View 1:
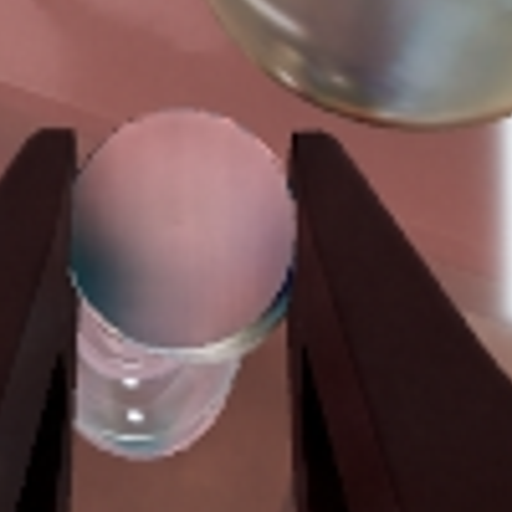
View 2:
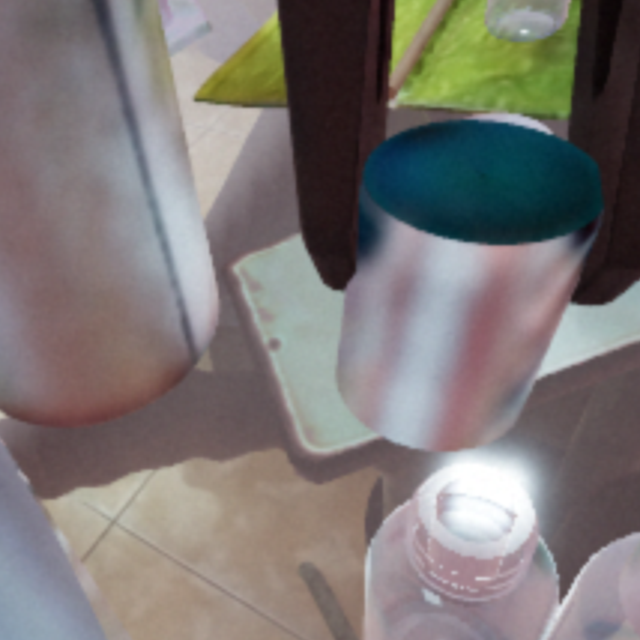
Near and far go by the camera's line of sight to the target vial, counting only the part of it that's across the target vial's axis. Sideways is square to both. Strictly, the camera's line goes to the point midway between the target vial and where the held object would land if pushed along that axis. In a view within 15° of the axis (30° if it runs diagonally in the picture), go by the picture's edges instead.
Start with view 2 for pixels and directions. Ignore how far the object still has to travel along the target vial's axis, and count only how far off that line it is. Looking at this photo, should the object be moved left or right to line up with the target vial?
It should be moved right.
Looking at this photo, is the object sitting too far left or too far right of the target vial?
It's sitting too far left.
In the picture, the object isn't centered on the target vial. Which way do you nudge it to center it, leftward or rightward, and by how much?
Rightward, 6.4 mm
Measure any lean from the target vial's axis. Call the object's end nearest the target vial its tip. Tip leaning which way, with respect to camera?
Toward the camera.
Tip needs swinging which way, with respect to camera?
Away from the camera.
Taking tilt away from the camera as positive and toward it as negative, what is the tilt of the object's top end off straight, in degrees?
+5.1°
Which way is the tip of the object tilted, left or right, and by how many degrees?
Left, 5.1 degrees
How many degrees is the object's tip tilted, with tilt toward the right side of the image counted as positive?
-5.1°
